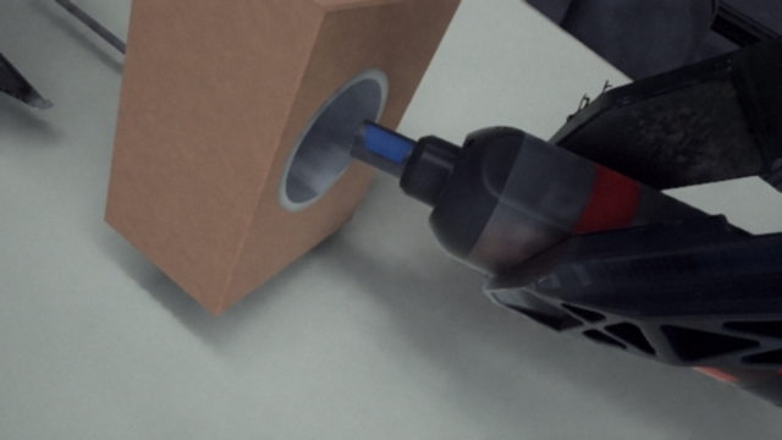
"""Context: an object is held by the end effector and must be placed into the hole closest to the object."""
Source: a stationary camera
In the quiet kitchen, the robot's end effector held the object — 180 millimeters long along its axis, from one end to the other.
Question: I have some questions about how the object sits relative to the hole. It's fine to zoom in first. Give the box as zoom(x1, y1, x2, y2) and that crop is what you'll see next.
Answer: zoom(160, 10, 570, 420)
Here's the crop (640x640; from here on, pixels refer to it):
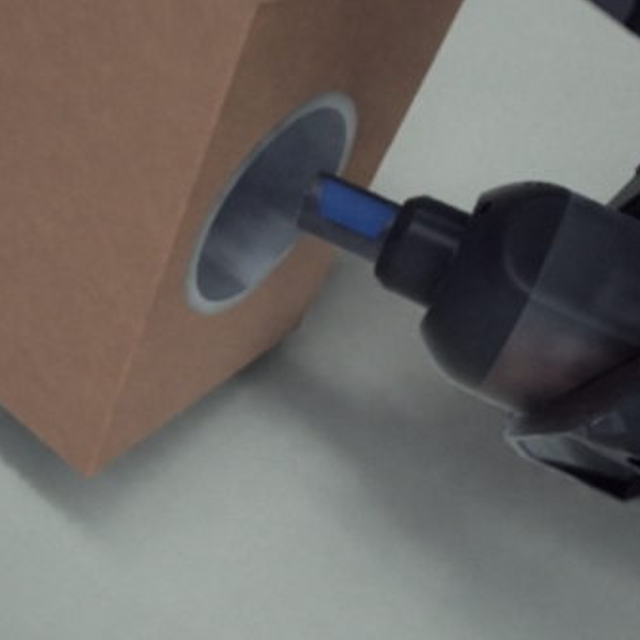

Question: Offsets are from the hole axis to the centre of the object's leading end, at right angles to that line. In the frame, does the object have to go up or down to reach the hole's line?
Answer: It has to go down in the frame.

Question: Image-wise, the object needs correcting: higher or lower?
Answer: Lower

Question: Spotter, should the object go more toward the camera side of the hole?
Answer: Yes

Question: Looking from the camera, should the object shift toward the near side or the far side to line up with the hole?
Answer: Near side

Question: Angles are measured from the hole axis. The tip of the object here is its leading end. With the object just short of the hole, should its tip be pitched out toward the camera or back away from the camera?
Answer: Back away from the camera

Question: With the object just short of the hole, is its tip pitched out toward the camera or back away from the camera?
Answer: Out toward the camera

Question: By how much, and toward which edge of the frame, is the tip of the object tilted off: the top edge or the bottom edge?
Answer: 12° toward the bottom edge

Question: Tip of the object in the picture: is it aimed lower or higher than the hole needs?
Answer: lower

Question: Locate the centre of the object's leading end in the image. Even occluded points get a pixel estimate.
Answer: (308,199)

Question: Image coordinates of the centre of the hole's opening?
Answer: (275,208)

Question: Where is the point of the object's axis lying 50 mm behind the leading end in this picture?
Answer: (598,329)

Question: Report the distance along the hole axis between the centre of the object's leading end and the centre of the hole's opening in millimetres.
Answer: 3.0 mm

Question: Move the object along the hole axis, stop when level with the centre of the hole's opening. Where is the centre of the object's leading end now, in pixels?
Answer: (294,188)

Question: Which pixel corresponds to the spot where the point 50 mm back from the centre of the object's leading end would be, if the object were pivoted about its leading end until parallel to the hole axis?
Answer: (568,388)
